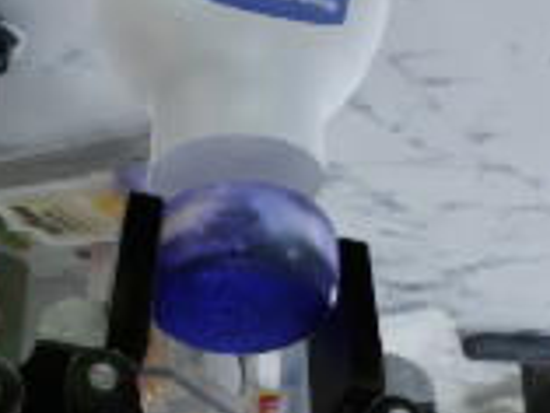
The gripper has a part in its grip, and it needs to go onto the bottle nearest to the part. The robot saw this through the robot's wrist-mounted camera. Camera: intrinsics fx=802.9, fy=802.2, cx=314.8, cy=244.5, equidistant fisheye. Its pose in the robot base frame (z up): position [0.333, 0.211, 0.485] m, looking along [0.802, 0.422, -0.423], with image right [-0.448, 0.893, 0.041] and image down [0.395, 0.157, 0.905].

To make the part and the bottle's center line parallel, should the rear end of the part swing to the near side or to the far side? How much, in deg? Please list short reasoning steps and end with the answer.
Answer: If it were straight, the part would be seen about 65° from end-on
It's seen about 51° from end-on
Its rear end leans 65 - 51 = 14° to the near side, so its leading end points to the far side
Final answer: Far side, 14°
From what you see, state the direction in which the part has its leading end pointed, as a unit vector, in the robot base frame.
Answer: [0.21, 0.10, -0.97]
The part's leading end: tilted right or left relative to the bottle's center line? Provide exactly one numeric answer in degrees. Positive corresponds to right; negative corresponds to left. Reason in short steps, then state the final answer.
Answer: Leading end at (240, 244)
10 mm back along its center line: (239, 283)
If it were straight, that would be at (240, 289)
The difference has a component of 0.9 px left
At about 4.95 px/mm, that's 0.9 / 4.95 = 0.2 mm
Its rear end leans asin(0.2 / 10) = 1° that way, so its leading end points right
Final answer: 1
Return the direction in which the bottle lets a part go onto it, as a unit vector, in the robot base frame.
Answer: [0.00, 0.00, -1.00]
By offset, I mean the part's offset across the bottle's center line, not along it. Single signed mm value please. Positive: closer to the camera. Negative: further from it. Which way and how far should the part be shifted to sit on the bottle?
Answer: 7.3
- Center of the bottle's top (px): (236, 182)
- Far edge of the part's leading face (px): (239, 299)
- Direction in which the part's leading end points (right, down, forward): [-0.04, -0.78, 0.62]
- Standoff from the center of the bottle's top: 10.6 mm
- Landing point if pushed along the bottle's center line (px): (240, 199)
